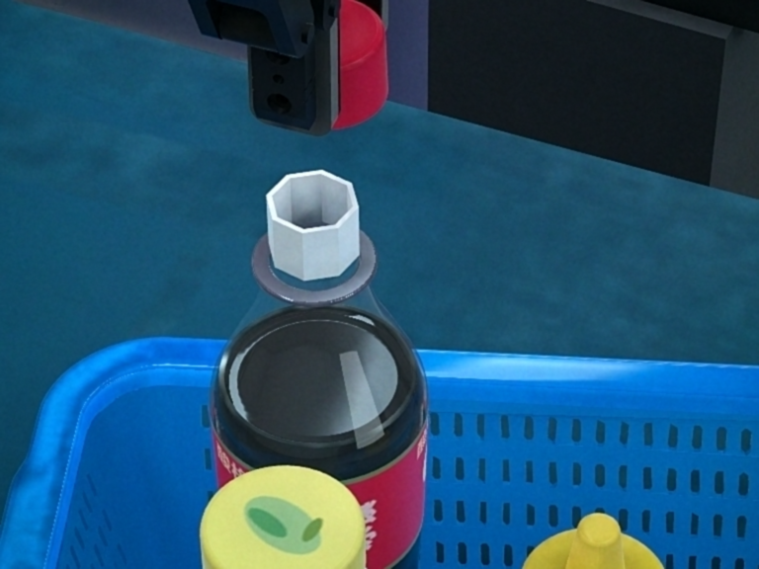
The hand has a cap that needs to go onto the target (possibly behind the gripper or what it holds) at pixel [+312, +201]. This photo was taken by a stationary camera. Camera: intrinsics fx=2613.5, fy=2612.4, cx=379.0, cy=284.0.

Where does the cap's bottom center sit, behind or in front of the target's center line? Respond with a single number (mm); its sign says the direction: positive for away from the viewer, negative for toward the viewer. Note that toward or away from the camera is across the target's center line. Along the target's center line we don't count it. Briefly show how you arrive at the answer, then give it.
Bottom at (329, 91), target at (312, 201)
Gap along the axis ≈ 32.4 mm
Pushed straight on, it lands at (332, 183)
Its miss has a component of 16.6 px away from the viewer
Scale that way ≈ 2.55 px/mm
Offset = 16.6 / 2.55 = 6.5 mm
=> 6.5
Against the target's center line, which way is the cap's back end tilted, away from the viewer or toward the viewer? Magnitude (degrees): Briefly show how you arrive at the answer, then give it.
If it were straight, the cap would be seen about 50° from end-on
It's seen about 50° from end-on
Its back end leans 50 - 50 = 0°
=> 0 deg
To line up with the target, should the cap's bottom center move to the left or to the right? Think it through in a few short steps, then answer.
Bottom at (329, 91), target at (312, 201)
Gap along the axis ≈ 32.4 mm
Pushed straight on, it lands at (332, 183)
Its miss has a component of 20.4 px to the right
Scale that way ≈ 3.76 px/mm
Offset = 20.4 / 3.76 = 5.4 mm
=> left
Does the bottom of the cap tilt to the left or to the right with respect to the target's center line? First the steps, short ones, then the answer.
Bottom at (329, 91)
10 mm back along its center line: (327, 61)
If it were straight, that would be at (329, 61)
The difference has a component of 1.3 px to the left
At about 3.91 px/mm, that's 1.3 / 3.91 = 0.3 mm
Its back end leans asin(0.3 / 10) = 2° that way, so its bottom points to the right
=> right
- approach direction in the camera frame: [0.01, 0.71, 0.70]
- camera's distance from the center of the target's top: 69.3 cm
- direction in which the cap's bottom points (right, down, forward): [0.04, 0.72, 0.69]
